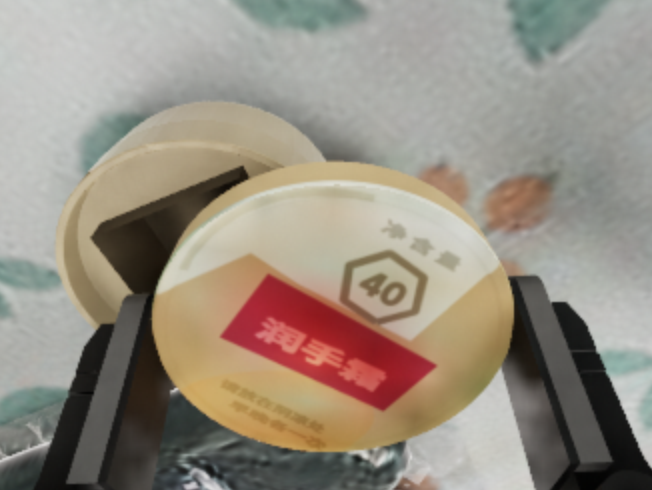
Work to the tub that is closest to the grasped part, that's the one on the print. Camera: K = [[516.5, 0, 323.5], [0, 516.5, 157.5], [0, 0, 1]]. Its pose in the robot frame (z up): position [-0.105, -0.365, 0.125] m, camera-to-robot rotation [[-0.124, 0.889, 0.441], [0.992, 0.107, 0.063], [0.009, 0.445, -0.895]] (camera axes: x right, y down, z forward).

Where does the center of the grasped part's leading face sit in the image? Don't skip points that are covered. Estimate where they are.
(332, 306)
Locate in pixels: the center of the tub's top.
(204, 272)
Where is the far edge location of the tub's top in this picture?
(198, 376)
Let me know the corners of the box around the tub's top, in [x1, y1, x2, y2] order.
[56, 141, 349, 375]
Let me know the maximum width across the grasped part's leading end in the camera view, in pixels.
333 px
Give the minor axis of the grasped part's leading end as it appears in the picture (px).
254 px
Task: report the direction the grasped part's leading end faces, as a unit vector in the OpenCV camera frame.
[0.00, -0.46, 0.89]
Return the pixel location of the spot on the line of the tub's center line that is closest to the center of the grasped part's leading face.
(198, 293)
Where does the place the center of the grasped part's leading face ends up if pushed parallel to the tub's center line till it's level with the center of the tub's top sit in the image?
(331, 286)
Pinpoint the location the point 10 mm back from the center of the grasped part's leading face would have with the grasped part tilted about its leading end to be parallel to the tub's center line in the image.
(333, 340)
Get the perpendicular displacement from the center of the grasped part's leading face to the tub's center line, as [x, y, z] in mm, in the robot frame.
[-0.4, -29.8, 0.0]
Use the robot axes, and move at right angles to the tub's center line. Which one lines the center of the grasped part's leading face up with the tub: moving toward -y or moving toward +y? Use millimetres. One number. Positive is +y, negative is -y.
-29.8
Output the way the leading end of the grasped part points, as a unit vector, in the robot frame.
[-0.01, 0.00, -1.00]
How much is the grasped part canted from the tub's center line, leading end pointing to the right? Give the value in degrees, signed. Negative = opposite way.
0
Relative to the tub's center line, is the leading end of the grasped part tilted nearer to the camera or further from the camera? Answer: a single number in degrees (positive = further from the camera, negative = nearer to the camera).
-1
